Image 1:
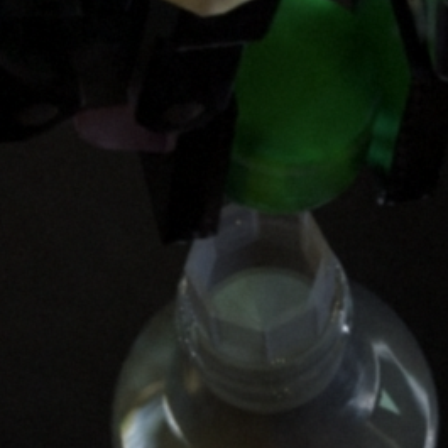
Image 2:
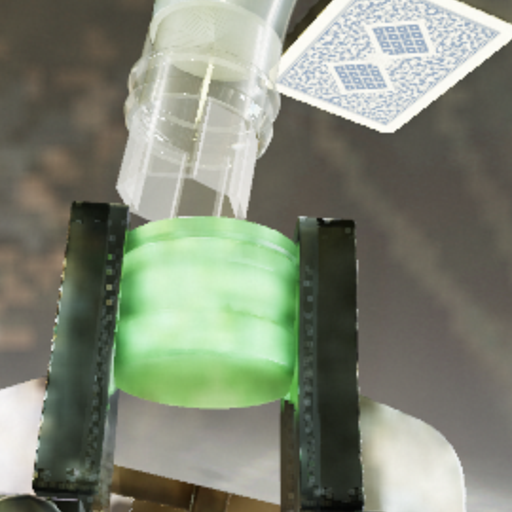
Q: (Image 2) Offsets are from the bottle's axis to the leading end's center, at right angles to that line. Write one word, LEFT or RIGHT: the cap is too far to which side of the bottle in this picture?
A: RIGHT

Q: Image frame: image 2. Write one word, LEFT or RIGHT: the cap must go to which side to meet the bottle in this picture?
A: LEFT

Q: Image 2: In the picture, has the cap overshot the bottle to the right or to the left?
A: It has overshot to the right.

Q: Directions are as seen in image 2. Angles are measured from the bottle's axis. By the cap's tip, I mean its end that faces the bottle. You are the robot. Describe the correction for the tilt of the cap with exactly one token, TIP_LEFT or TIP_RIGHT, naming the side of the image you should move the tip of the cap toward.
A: TIP_RIGHT

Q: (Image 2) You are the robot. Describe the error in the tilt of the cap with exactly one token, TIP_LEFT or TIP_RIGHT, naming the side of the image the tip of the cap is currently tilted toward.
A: TIP_LEFT

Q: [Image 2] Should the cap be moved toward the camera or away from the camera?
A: away from the camera
